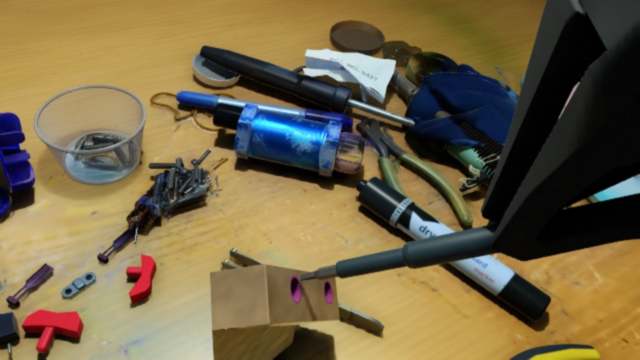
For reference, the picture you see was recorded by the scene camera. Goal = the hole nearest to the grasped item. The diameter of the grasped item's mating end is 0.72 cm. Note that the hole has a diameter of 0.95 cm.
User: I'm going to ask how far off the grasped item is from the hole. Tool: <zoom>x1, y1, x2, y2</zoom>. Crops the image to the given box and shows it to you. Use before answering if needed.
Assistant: <zoom>260, 230, 360, 330</zoom>
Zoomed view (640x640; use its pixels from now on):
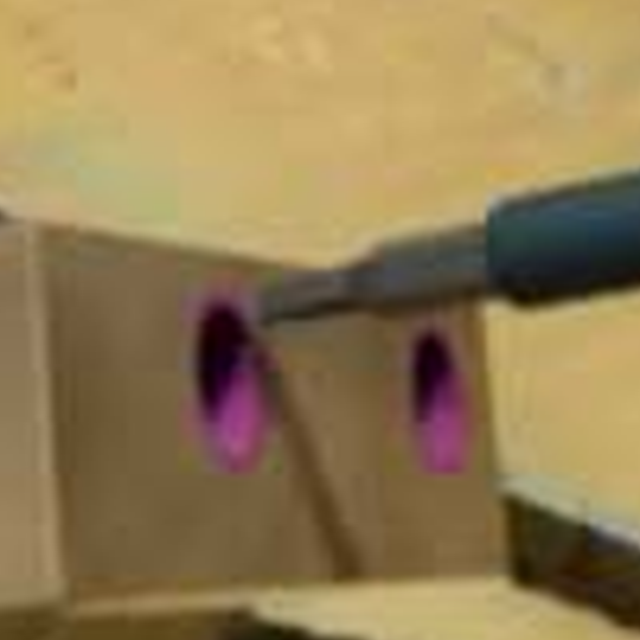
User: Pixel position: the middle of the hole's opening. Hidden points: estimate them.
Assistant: [229, 378]
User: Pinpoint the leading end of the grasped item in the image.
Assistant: [259, 306]
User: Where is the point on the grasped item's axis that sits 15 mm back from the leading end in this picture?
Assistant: [469, 264]
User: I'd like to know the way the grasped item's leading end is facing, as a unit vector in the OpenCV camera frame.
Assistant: [-0.90, 0.25, 0.37]
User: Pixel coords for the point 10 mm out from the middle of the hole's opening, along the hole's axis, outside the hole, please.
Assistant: [374, 359]
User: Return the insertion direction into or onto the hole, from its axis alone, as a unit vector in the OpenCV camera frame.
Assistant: [-0.92, 0.19, 0.33]
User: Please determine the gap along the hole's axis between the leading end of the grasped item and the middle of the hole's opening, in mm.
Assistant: 1
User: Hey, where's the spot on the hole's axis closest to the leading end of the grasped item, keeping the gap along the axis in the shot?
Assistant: [247, 376]
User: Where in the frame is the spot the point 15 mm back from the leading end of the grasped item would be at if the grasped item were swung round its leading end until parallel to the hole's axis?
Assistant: [476, 276]
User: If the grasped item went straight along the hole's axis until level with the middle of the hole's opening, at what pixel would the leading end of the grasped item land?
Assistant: [241, 309]
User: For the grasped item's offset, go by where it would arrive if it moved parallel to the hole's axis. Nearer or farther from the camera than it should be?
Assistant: farther
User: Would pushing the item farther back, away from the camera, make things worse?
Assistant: Yes
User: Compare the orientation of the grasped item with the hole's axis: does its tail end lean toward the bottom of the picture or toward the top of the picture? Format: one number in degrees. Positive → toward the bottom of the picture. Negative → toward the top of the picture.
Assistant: -2.9
